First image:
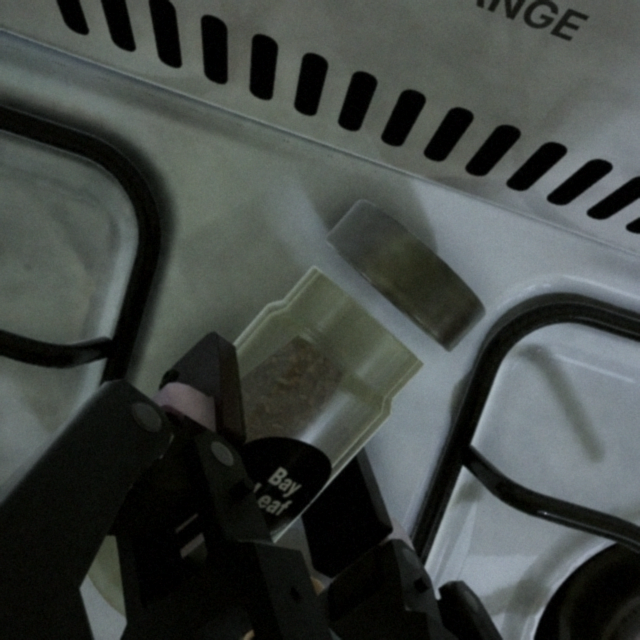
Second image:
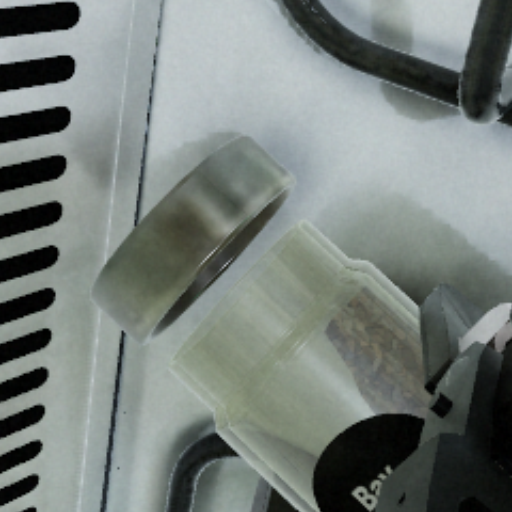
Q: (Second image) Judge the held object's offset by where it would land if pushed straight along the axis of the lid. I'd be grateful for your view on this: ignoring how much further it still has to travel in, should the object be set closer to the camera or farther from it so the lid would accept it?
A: farther
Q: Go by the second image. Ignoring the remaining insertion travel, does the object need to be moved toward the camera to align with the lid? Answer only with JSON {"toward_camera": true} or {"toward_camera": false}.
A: {"toward_camera": false}
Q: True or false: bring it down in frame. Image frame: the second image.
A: False
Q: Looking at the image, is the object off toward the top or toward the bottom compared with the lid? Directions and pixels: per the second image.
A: It's off toward the bottom of the image.
